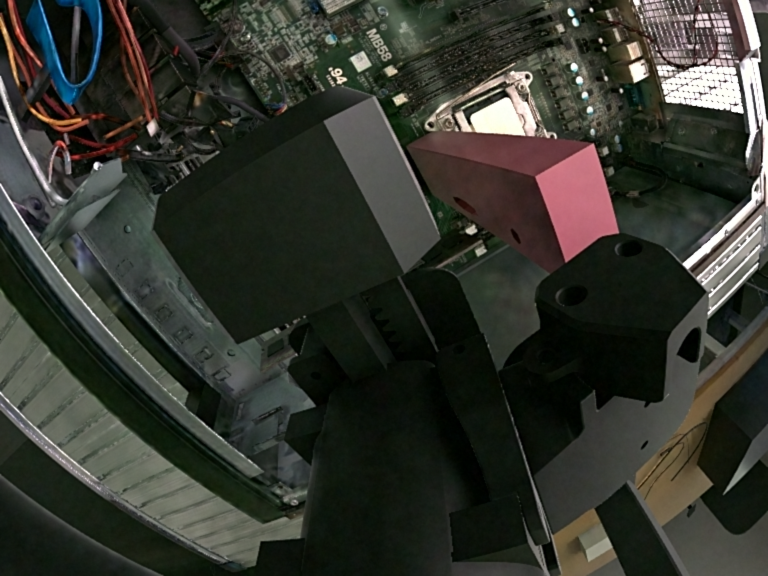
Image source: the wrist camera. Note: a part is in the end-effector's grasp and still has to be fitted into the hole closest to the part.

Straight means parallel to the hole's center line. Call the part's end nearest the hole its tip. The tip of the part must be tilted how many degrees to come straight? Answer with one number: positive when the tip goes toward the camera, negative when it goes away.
+8°
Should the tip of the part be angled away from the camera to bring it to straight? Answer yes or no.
no
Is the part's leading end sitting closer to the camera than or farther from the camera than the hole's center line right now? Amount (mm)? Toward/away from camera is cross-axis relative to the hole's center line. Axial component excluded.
Unclear from this view: somewhere between 12 mm closer and 0 mm. A closer look or another angle would help.
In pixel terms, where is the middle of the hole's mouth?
(464, 205)
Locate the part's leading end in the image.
(468, 234)
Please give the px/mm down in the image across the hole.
1.8
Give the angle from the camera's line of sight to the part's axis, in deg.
72°
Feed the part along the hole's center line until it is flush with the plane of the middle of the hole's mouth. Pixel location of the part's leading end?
(479, 227)
